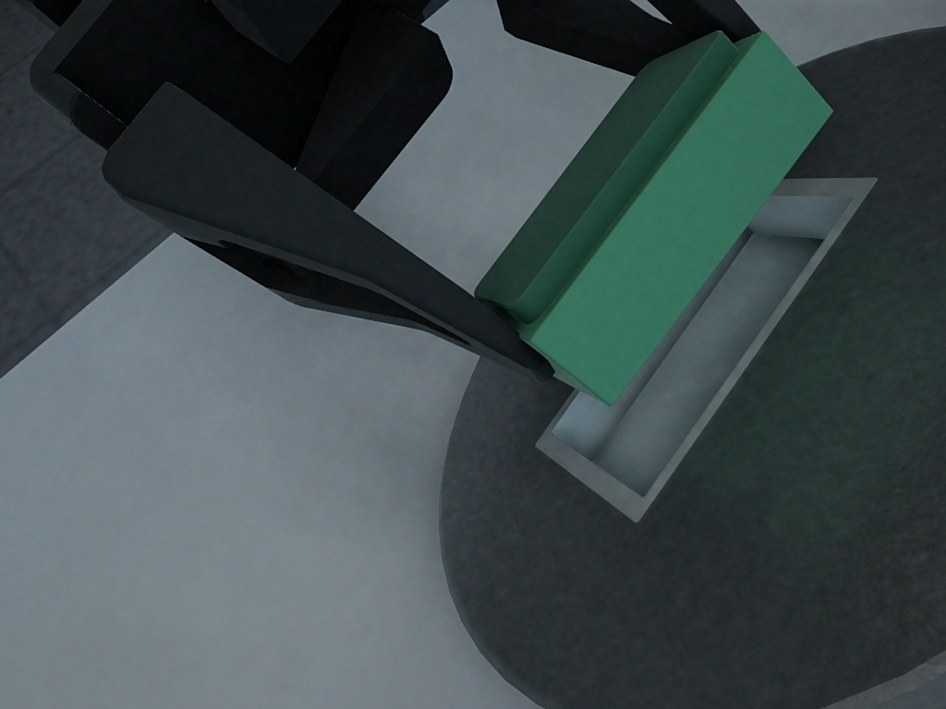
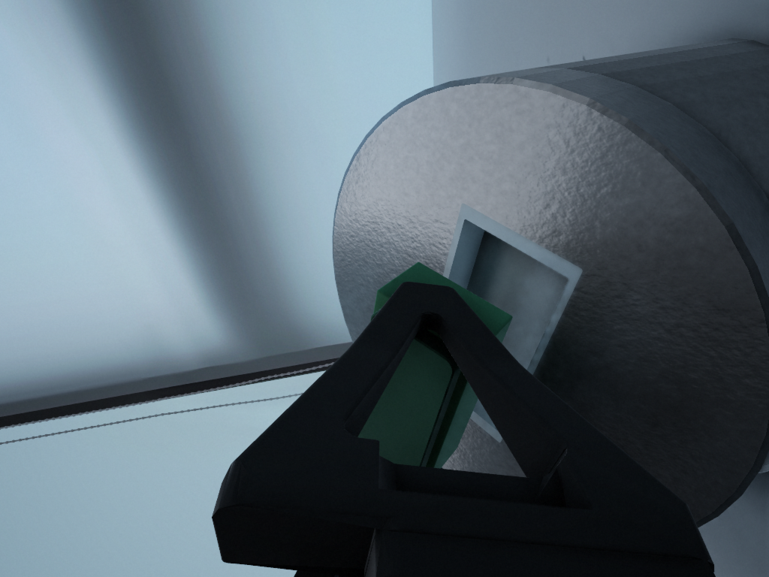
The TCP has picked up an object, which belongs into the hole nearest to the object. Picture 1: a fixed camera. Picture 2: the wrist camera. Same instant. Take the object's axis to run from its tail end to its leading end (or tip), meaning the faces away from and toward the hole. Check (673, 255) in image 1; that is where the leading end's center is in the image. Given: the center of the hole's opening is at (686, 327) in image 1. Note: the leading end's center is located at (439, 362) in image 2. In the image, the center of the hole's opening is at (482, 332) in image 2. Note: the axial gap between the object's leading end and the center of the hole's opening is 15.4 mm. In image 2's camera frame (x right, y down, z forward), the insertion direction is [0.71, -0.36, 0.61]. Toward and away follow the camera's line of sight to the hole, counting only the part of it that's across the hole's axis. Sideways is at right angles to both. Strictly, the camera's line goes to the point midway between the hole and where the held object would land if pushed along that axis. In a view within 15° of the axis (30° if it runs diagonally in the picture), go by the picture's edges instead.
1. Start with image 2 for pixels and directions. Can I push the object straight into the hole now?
No. Tilt the object's tail end 7° toward the top of the picture and 2° to the far side, pivoting on its leading end. Move the object 8.3 mm to the near side. Then push it straight in.
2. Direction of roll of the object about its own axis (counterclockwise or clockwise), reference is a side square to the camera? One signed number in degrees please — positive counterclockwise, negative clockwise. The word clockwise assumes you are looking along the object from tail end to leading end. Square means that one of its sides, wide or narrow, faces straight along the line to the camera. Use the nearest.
19
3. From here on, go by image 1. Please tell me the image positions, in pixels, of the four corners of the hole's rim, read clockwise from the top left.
(719, 194), (854, 196), (643, 498), (550, 433)
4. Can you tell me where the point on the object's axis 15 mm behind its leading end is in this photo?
(619, 204)
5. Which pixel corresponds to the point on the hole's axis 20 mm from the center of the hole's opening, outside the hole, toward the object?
(625, 269)
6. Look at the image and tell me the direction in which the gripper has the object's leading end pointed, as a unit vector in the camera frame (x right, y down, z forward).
[0.75, 0.58, 0.31]
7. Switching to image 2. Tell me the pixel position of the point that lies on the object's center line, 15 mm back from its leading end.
(412, 389)
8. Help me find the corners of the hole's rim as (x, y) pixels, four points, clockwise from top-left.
(464, 218), (569, 278), (498, 431), (423, 370)
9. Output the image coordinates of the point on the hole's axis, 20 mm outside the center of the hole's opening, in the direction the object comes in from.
(443, 360)
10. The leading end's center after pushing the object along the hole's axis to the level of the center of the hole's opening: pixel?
(468, 342)
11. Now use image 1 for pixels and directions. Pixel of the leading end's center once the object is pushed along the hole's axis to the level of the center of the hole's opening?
(719, 301)
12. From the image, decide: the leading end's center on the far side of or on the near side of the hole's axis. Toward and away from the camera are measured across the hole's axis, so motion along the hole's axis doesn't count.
Near side
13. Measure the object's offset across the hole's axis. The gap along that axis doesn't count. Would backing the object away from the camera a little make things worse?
No
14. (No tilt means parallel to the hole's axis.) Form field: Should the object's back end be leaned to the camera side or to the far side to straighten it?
The back end should be leaned 7° to the camera side.
